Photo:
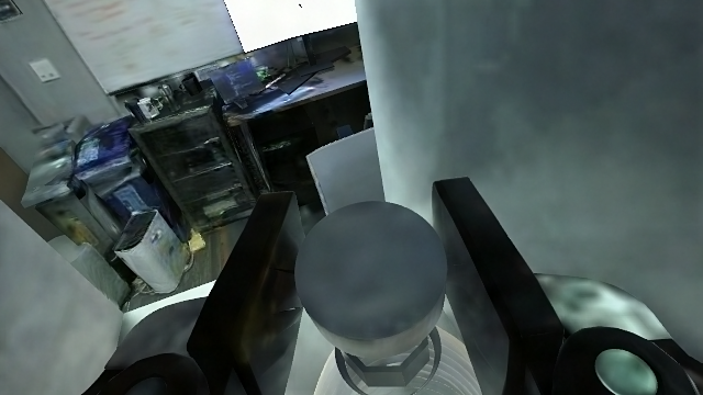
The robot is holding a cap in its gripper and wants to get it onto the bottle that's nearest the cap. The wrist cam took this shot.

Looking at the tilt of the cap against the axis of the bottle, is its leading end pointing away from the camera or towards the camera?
Away
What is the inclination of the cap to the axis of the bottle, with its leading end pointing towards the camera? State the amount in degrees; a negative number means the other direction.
-12
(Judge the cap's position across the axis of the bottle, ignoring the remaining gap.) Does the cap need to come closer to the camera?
No.
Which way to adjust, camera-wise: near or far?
Far.
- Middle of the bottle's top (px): (382, 328)
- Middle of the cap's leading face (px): (374, 286)
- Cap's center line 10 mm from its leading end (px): (369, 263)
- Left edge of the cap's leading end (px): (308, 302)
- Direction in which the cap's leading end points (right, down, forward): [0.15, 0.60, 0.78]
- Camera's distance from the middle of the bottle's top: 9.4 cm
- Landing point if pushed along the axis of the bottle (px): (386, 335)
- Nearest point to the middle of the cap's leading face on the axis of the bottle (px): (370, 279)
